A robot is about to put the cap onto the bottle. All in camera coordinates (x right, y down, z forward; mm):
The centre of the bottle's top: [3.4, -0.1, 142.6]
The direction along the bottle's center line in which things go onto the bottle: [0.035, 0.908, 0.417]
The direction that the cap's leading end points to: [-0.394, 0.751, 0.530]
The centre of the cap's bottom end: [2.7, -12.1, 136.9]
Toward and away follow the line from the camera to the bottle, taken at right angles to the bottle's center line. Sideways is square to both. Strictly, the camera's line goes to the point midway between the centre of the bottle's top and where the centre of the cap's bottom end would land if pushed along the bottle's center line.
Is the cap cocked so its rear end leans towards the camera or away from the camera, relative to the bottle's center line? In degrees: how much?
10° towards
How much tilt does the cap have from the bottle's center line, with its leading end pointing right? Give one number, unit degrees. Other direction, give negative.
-25
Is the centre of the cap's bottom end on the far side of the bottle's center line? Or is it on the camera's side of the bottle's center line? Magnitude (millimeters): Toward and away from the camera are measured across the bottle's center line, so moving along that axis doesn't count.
0.2 mm to the camera's side
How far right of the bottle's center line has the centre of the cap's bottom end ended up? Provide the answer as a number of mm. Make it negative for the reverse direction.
-0.3
